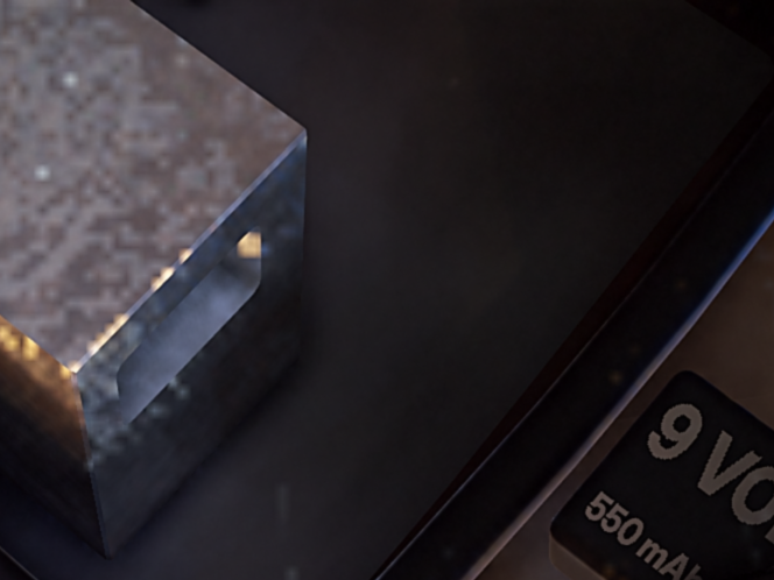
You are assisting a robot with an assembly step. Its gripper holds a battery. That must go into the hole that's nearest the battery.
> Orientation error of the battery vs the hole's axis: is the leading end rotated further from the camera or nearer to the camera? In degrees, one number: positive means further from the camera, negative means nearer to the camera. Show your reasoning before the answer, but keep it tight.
If it were straight, the battery would be seen about 83° from end-on
It's seen about 81° from end-on
Its back end leans 83 - 81 = 2° nearer to the camera, so its leading end points further from the camera
Final answer: +2
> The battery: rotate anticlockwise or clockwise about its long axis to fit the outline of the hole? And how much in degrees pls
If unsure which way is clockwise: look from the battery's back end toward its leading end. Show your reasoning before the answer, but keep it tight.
Across its leading end, its midline runs from [542, 543] to [679, 382]
Matched to the hole, that would run from [543, 538] to [677, 388]
So it's rolled about 9° anticlockwise
Final answer: clockwise, 9°
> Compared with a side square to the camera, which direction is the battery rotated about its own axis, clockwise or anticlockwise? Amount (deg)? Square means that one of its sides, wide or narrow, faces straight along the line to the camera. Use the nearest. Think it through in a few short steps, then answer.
Across its leading end, its midline runs from [542, 543] to [679, 382]
Square to the camera, that would run from [544, 547] to [678, 376]
So it's rolled about 14° clockwise
Final answer: clockwise, 14°
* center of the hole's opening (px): [191, 326]
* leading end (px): [611, 462]
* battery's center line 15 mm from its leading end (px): [713, 539]
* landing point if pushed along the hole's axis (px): [275, 211]
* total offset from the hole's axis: 17.9 mm
